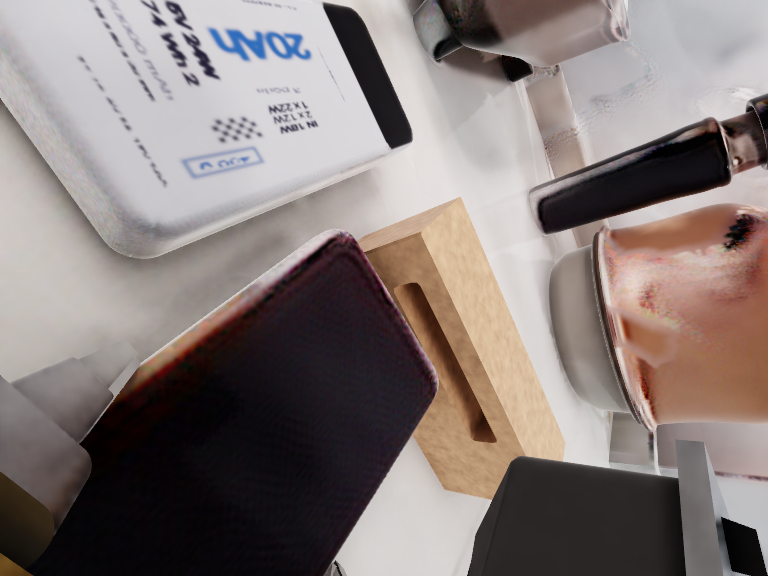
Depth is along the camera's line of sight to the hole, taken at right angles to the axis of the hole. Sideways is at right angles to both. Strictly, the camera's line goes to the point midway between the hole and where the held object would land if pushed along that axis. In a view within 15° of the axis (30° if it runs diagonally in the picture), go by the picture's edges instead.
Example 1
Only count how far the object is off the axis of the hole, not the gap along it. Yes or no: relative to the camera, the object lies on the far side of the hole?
No
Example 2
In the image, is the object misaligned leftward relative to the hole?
Yes
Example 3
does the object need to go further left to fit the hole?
no
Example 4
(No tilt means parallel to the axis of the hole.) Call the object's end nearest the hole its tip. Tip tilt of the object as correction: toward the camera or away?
As correction, the tip should be tilted 10° away from the camera.
